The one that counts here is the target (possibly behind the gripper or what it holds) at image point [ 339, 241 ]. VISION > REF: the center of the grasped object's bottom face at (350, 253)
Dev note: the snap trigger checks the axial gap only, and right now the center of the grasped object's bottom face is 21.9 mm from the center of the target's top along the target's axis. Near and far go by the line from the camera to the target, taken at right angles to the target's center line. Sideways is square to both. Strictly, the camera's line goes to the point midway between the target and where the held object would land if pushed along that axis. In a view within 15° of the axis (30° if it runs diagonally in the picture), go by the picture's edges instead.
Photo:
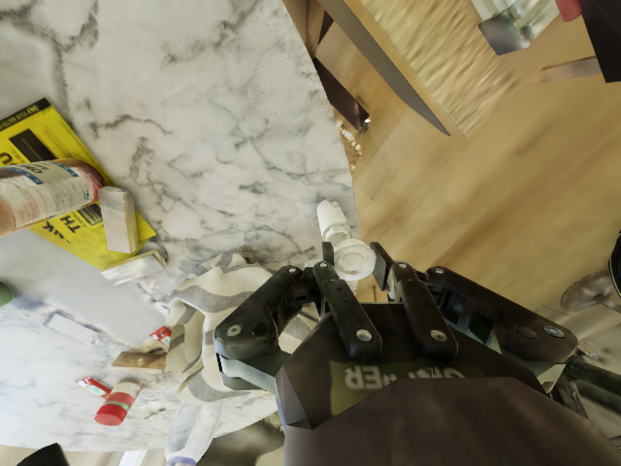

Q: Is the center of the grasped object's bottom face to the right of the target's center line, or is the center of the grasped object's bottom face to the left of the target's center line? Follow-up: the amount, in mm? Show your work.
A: Leading end at (350, 253), target at (339, 241)
Gap along the axis ≈ 21.9 mm
Pushed straight on, it lands at (345, 240)
Its miss has a component of 6.4 px to the right
Scale that way ≈ 1.15 px/mm
Offset = 6.4 / 1.15 = 5.6 mm
So: right, 5.6 mm

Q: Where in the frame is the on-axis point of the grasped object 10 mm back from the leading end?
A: (352, 261)

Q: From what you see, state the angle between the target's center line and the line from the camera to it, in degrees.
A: 31°

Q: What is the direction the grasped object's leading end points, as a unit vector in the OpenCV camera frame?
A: [0.01, -0.54, 0.84]

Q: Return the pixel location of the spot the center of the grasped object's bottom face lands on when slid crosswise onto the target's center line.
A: (343, 255)

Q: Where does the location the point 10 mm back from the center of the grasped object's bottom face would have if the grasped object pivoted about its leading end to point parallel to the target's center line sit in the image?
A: (353, 260)
